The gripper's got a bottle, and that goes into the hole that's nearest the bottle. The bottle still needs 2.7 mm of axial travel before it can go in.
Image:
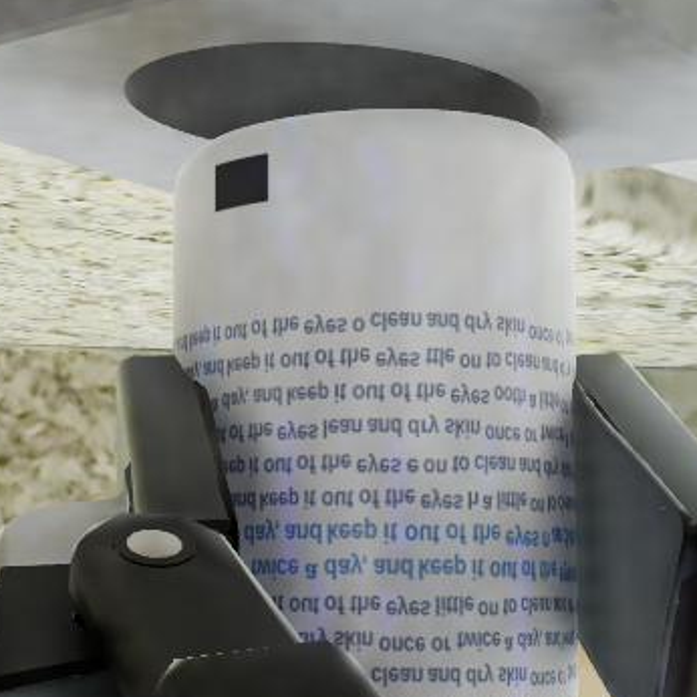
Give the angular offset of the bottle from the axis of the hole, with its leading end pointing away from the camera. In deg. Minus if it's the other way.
0

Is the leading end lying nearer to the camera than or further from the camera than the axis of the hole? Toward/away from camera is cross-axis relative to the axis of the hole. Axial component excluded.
further

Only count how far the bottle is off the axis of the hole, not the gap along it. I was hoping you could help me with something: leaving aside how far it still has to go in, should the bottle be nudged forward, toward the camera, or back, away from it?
forward

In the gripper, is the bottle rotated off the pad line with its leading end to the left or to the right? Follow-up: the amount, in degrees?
right, 1°

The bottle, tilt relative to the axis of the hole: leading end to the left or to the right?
left
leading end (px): (370,152)
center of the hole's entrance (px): (328,106)
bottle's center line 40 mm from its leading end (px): (370,570)
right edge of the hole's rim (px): (539,118)
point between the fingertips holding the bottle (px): (360,440)
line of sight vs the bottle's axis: 76°
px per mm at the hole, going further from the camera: 2.9
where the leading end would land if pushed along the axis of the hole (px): (372,123)
